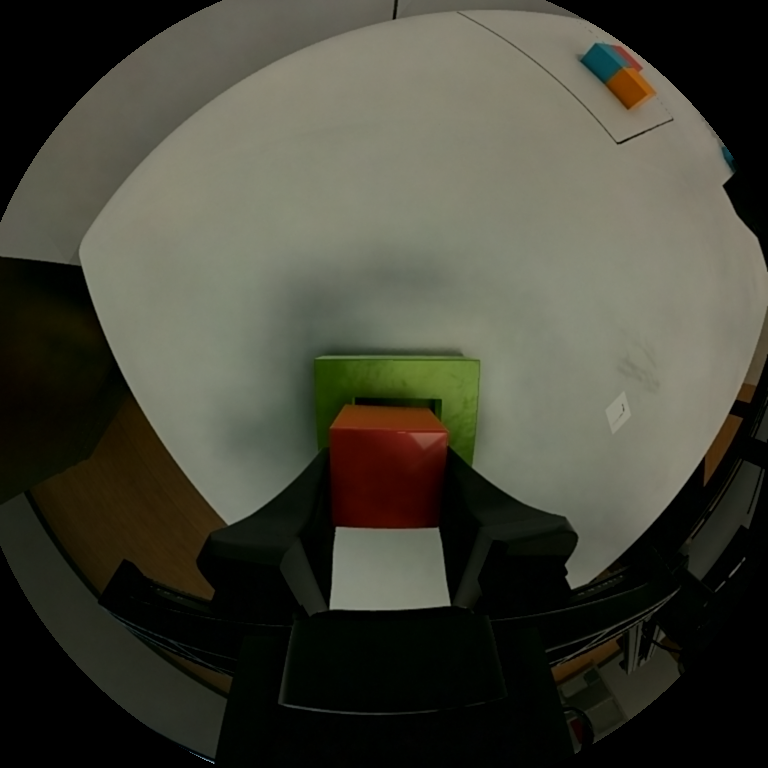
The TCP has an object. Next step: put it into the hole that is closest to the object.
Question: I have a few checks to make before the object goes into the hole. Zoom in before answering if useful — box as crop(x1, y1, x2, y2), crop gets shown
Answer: crop(290, 320, 490, 520)
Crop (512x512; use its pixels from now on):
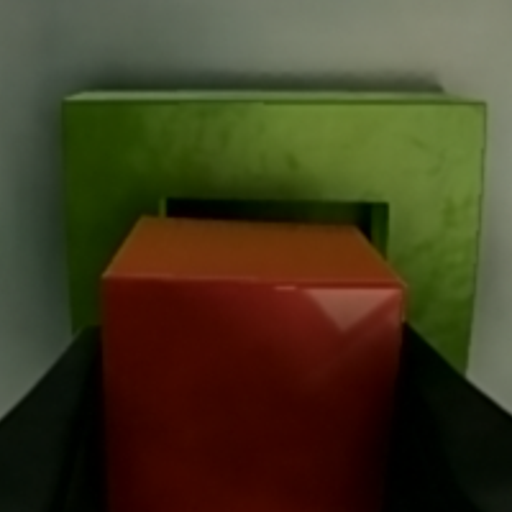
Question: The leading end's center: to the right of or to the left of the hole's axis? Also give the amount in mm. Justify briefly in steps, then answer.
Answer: Leading end at (245, 324), hole at (273, 308)
Gap along the axis ≈ 8.8 mm
Pushed straight in, it lands at (244, 308)
Its miss has a component of 28.9 px to the left
Scale that way ≈ 5.01 px/mm
Offset = 28.9 / 5.01 = 5.8 mm
Answer: Left, 5.8 mm
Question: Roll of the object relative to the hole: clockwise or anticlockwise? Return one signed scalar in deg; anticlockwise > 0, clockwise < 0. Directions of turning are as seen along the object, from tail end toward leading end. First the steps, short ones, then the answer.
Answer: Across its leading end, its midline runs from (139, 320) to (351, 326)
Matched to the hole, that would run from (139, 323) to (351, 323)
So it's rolled about 2° clockwise
Answer: -2
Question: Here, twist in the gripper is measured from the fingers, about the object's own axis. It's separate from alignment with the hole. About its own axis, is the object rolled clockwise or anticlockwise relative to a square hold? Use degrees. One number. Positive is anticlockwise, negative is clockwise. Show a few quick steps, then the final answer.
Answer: Across its leading end, its midline runs from (139, 320) to (351, 326)
Square in the fingers, that would run from (139, 326) to (351, 321)
So it's rolled about 3° clockwise
Answer: -3
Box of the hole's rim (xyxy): [157, 197, 389, 409]
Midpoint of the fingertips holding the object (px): (245, 356)
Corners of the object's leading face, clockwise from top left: (138, 215), (357, 222), (342, 420), (139, 416)
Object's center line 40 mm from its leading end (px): (250, 418)
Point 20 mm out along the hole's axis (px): (280, 348)
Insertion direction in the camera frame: [-0.02, -0.16, 0.99]
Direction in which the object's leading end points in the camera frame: [-0.01, -0.11, 0.99]
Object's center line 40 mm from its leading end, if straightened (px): (254, 429)
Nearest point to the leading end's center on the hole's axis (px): (276, 325)
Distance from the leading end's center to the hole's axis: 5.8 mm
